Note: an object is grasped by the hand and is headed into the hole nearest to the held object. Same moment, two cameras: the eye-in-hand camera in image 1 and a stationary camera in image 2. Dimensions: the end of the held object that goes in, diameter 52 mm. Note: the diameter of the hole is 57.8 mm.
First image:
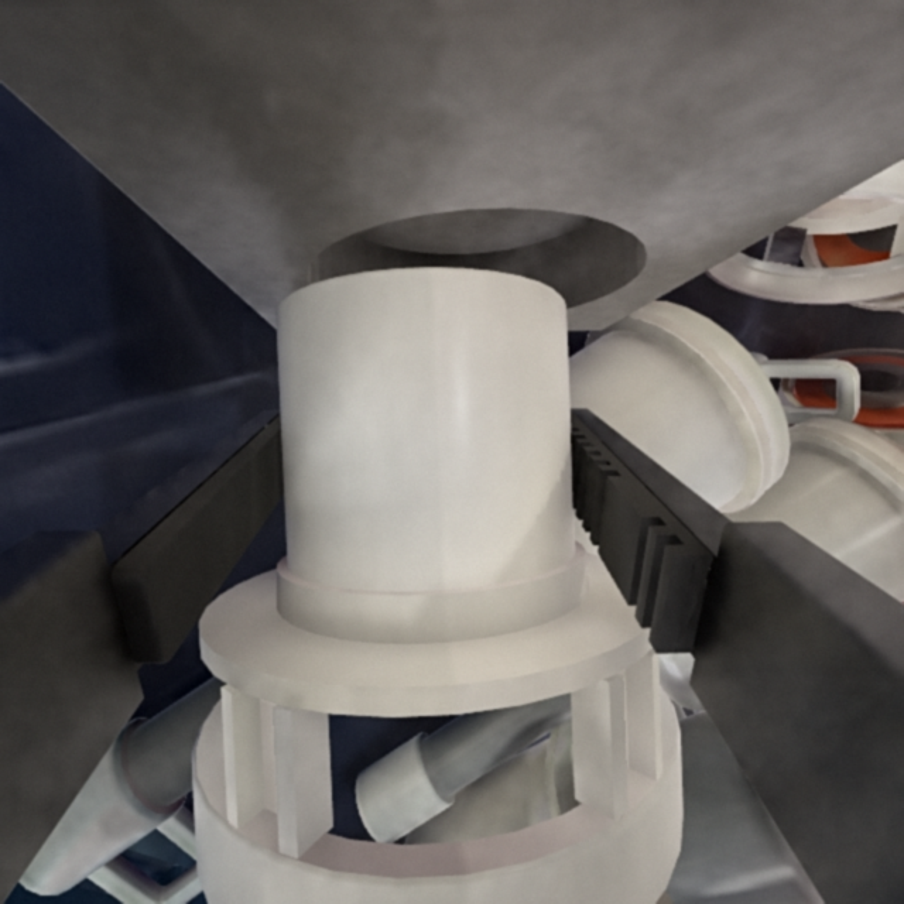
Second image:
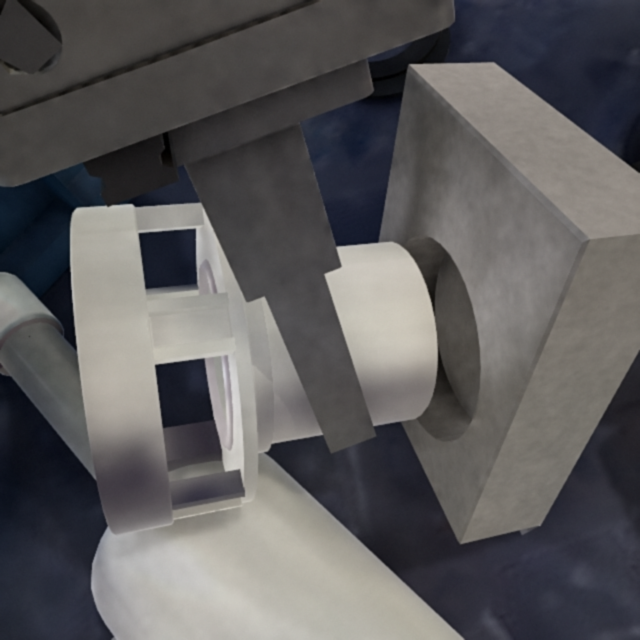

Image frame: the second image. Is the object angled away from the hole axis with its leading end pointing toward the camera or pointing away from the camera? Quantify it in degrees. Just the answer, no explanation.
0°
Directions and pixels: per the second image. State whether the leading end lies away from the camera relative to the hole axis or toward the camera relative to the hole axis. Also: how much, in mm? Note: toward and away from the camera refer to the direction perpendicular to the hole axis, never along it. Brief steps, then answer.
The second image: leading end at (398, 330), hole at (427, 338)
The first image: leading end at (423, 316), hole at (474, 284)
Let g be the gap along the axis, d the offset away from the second image's camera, and s the offset downward in the second image
s ≈ -3.5 mm
In the second image it looks 8.0 mm out along the axis: 0.91 g + 0.41 d = 8.0
In the first image it looks -9.8 mm across the axis (right is positive): -0.81 d + 0.59 s = -9.8
Solving: g = 4.5 mm, d = 9.5 mm
Answer: Away, 9.5 mm
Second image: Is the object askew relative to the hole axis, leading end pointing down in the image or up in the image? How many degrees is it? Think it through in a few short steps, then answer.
Leading end at (398, 330)
50 mm back along its center line: (228, 352)
If it were straight, that would be at (228, 353)
The difference has a component of 0.8 px up in the image
At about 3.67 px/mm, that's 0.8 / 3.67 = 0.2 mm
Its rear end leans asin(0.2 / 50) = 0° that way
Answer: 0°
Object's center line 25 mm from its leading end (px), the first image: (428, 450)
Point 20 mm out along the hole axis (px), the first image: (478, 395)
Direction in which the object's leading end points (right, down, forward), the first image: [-0.04, -1.00, -0.02]
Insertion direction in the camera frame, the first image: [-0.04, -1.00, -0.02]
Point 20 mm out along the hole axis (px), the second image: (360, 348)
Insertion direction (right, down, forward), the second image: [0.96, -0.12, 0.26]
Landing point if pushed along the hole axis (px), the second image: (412, 328)
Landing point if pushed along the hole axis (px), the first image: (422, 292)
